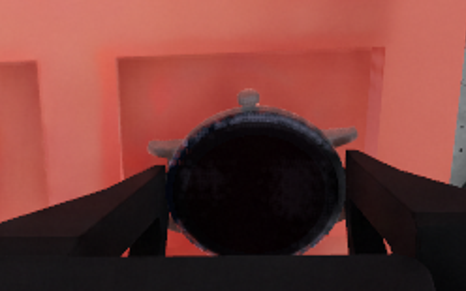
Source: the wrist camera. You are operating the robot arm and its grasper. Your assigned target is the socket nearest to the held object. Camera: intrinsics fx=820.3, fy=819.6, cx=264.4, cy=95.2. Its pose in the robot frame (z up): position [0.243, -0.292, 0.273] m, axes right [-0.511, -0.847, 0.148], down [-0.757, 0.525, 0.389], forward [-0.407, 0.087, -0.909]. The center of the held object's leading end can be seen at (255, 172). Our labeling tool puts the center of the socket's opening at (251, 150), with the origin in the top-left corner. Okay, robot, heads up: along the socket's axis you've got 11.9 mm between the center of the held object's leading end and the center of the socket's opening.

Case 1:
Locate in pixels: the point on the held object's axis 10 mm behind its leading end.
(256, 193)
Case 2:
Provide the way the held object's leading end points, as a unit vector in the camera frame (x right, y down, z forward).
[-0.02, -0.43, 0.90]
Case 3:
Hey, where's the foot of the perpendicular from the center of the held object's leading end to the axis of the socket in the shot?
(257, 172)
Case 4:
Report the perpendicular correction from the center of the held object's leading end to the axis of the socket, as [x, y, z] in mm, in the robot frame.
[-0.5, -0.4, 0.0]
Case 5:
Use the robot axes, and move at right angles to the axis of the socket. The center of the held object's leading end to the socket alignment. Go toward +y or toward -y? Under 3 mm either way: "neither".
neither
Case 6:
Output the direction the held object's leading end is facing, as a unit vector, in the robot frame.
[-0.03, -0.13, -0.99]
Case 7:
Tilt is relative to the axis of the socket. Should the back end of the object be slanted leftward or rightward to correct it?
It should be slanted rightward.
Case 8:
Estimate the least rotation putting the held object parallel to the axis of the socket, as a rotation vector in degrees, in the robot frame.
[7, -2, 0]
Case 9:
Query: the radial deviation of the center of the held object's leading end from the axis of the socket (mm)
0.6 mm
